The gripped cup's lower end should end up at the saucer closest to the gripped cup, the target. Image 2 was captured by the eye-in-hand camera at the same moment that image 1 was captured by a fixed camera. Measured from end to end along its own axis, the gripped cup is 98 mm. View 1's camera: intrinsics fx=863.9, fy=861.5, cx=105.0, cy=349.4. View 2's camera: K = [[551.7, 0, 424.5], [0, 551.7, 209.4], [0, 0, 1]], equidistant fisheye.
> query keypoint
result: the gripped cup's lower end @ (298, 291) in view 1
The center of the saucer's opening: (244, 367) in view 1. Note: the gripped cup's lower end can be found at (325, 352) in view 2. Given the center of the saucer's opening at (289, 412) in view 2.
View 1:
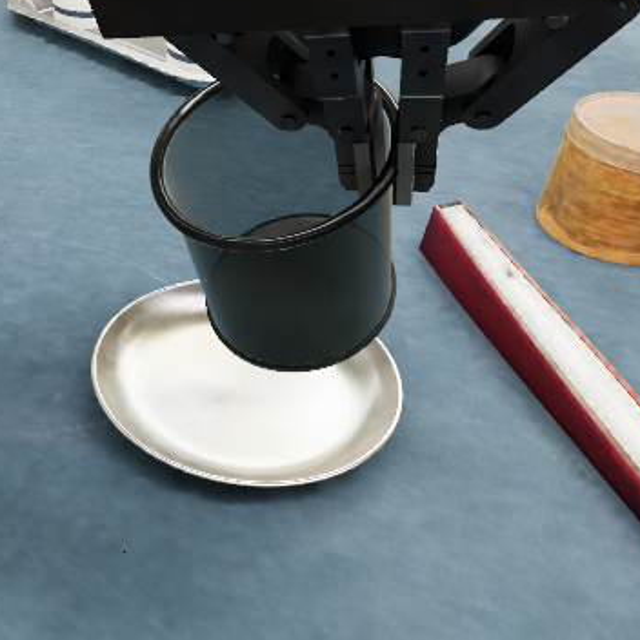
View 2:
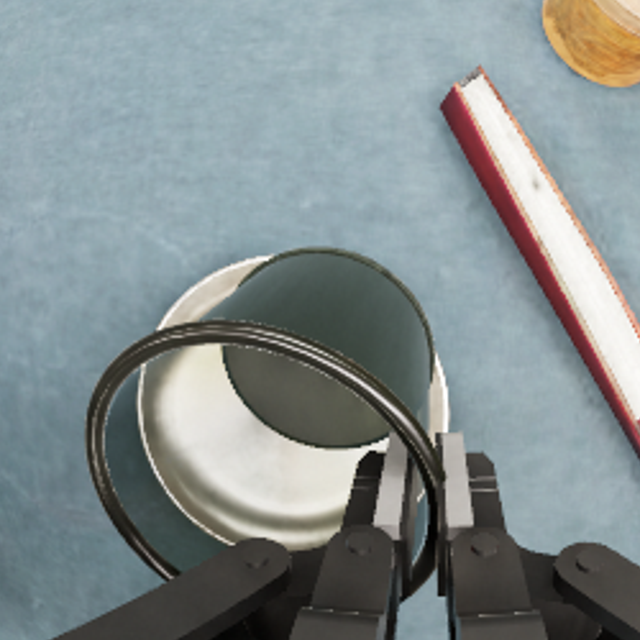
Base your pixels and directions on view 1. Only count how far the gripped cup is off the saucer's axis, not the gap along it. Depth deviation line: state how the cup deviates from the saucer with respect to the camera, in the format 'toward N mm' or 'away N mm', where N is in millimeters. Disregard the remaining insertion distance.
away 25.7 mm
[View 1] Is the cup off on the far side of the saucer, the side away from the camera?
Yes
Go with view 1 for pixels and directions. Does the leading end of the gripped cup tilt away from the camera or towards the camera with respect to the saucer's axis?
Away
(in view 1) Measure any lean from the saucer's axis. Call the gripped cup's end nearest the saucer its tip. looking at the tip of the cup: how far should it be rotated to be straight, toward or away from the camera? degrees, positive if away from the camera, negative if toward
-22°
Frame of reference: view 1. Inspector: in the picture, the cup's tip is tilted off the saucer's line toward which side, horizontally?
Right
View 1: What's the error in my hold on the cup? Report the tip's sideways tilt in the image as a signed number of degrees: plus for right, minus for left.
13°
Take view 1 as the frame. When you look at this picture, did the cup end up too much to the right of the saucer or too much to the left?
right
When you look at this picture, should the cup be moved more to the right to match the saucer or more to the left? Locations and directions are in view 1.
left
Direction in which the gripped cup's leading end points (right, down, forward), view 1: [0.30, 0.50, 0.81]
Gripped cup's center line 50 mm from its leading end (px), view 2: (291, 413)
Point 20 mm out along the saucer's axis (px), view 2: (286, 418)
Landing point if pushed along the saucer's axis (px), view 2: (325, 352)
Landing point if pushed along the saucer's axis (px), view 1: (288, 340)
